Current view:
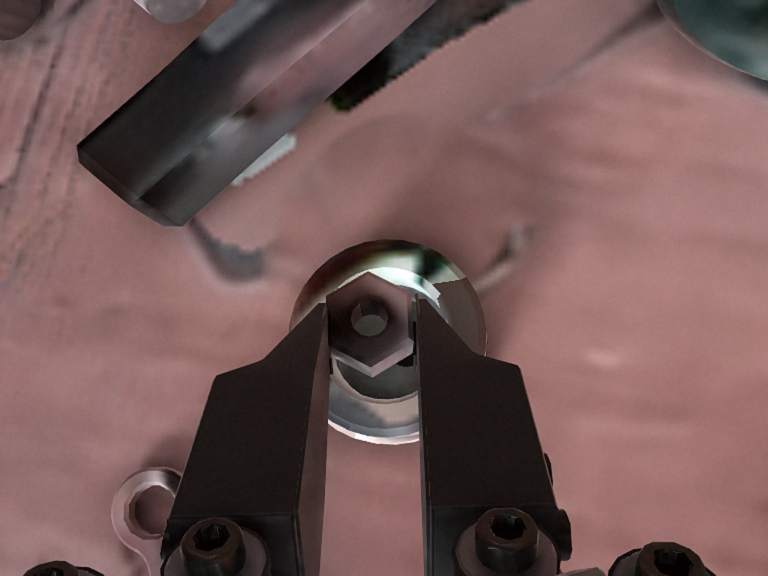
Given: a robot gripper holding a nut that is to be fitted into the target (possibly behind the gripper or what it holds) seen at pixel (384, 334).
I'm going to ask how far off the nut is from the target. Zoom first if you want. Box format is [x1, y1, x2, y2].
[190, 180, 500, 490]
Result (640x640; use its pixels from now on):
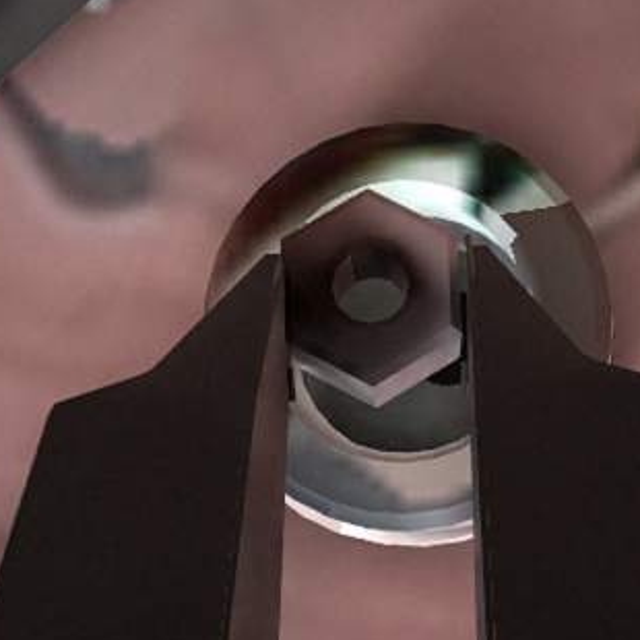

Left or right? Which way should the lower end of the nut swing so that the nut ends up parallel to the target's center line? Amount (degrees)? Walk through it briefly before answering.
Lower end at (374, 314)
10 mm back along its center line: (369, 282)
If it were straight, that would be at (353, 294)
The difference has a component of 15.7 px right
At about 12.83 px/mm, that's 15.7 / 12.83 = 1.2 mm
Its tail end leans asin(1.2 / 10) = 7° that way, so its lower end points left
So: 7 degrees right

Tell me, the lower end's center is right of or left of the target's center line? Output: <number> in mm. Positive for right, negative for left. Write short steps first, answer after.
Lower end at (374, 314), target at (402, 318)
Gap along the axis ≈ 13.2 mm
Pushed straight in, it lands at (396, 337)
Its miss has a component of 5.5 px left
Scale that way ≈ 10.9 px/mm
Offset = 5.5 / 10.9 = 0.5 mm
So: -0.5

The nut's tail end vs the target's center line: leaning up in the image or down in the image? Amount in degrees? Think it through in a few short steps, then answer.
Lower end at (374, 314)
10 mm back along its center line: (369, 282)
If it were straight, that would be at (353, 294)
The difference has a component of 11.3 px up in the image
At about 12.8 px/mm, that's 11.3 / 12.8 = 0.9 mm
Its tail end leans asin(0.9 / 10) = 5° that way, so its lower end points down in the image
So: 5 degrees up

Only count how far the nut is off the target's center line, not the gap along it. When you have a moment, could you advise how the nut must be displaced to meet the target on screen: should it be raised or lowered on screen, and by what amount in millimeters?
Raised, 1.7 mm

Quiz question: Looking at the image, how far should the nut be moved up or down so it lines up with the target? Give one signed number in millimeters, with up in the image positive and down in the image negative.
+1.7 mm

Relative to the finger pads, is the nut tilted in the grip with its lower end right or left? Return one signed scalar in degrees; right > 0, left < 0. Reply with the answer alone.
0

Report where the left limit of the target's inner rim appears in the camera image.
(265, 321)

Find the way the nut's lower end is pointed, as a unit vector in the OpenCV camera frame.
[0.02, 0.30, 0.95]

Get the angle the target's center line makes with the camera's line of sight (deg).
12

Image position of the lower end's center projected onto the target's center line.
(380, 294)
